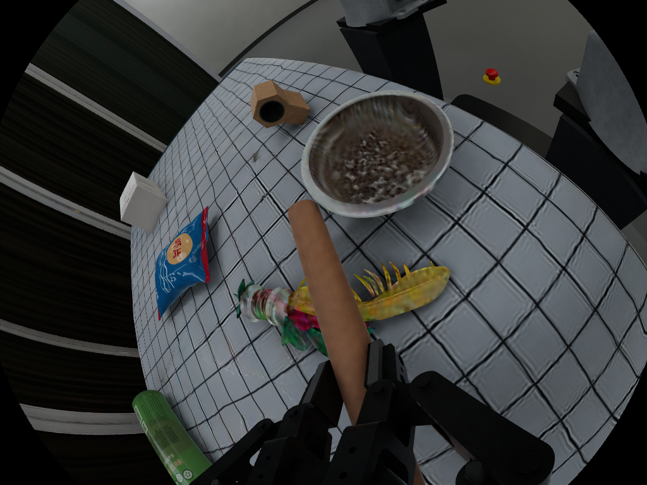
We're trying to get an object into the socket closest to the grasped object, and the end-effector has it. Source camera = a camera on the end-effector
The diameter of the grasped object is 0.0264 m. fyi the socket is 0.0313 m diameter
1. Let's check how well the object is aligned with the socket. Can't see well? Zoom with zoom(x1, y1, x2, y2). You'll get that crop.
zoom(160, 80, 450, 370)
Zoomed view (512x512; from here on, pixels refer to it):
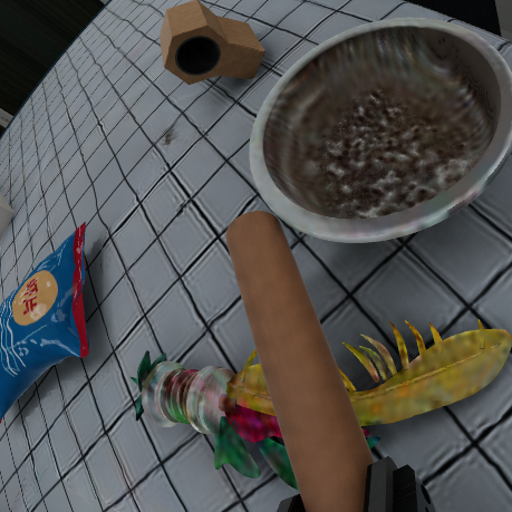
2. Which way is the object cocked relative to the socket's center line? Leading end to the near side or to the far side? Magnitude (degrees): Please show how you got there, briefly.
Leading end at [253, 231]
50 mm back along its center line: [282, 319]
If it were straight, that would be at [284, 325]
The difference has a component of 6.1 px to the near side
At about 1.02 px/mm, that's 6.1 / 1.02 = 6.0 mm
Its rear end leans asin(6.0 / 50) = 7° that way, so its leading end points to the far side
Answer: 7° to the far side
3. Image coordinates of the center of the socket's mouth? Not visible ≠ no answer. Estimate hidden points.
[197, 56]
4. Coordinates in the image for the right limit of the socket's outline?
[217, 49]
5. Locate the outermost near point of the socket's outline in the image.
[192, 39]
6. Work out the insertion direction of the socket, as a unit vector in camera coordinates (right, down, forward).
[-0.29, -0.83, 0.48]
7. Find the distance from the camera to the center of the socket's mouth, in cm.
33.4 cm
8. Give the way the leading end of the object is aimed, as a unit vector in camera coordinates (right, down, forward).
[-0.28, -0.77, 0.58]
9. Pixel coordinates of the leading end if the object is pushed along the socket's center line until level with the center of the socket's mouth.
[197, 56]
